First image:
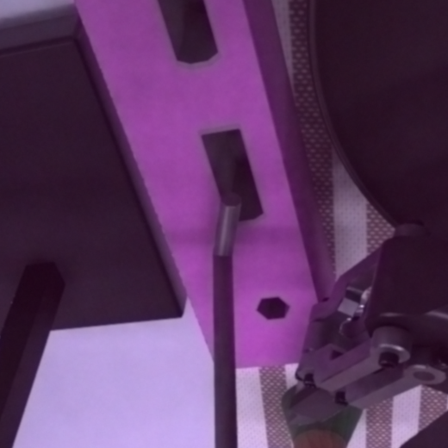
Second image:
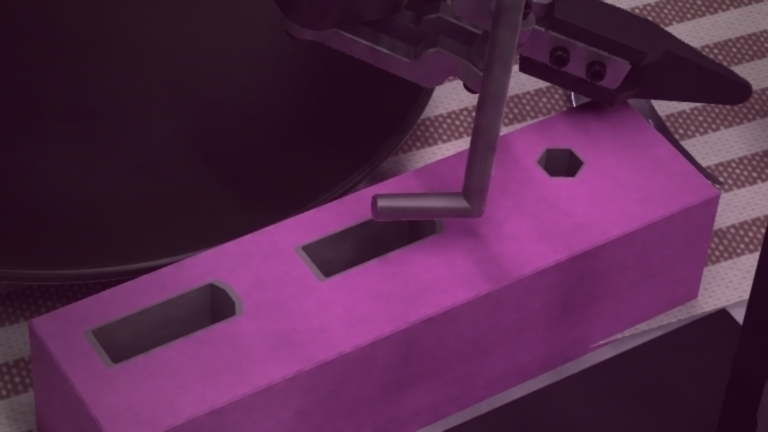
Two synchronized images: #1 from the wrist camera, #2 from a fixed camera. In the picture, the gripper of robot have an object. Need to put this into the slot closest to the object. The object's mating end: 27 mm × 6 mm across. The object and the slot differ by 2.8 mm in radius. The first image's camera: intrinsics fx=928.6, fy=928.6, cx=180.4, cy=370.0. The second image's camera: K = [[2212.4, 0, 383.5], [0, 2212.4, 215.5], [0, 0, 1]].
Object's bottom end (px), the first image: (225, 224)
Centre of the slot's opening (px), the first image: (233, 177)
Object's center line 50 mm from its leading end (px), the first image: (228, 358)
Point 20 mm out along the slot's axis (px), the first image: (226, 221)
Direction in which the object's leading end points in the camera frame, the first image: [0.01, -0.82, 0.57]
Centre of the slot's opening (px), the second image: (372, 238)
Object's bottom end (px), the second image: (428, 216)
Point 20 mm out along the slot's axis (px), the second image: (376, 177)
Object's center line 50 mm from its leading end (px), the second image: (458, 34)
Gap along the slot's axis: 5.9 mm
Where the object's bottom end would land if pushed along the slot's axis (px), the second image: (426, 234)
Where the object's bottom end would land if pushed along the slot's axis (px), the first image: (227, 211)
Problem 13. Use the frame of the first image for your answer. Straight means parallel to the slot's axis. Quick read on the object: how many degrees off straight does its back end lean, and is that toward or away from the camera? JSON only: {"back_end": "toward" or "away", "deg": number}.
{"back_end": "away", "deg": 6}
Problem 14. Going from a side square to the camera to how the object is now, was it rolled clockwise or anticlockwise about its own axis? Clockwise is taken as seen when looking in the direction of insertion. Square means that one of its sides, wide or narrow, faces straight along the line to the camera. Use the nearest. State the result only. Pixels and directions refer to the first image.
Clockwise
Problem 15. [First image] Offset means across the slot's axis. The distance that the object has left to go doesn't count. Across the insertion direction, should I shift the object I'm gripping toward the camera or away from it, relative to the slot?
I should shift it toward the camera.
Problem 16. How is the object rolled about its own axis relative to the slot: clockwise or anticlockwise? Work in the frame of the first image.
Clockwise
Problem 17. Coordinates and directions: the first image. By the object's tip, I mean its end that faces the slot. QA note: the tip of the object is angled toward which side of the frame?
Left
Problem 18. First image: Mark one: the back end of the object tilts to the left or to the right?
right
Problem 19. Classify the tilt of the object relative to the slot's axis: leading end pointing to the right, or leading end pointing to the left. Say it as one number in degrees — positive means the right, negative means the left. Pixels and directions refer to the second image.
-3
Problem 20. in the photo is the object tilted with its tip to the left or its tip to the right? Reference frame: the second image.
left
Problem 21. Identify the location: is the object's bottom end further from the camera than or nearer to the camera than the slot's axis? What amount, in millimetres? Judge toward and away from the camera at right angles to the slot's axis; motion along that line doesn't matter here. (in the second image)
Further, 3.1 mm
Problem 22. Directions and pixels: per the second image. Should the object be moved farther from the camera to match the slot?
No
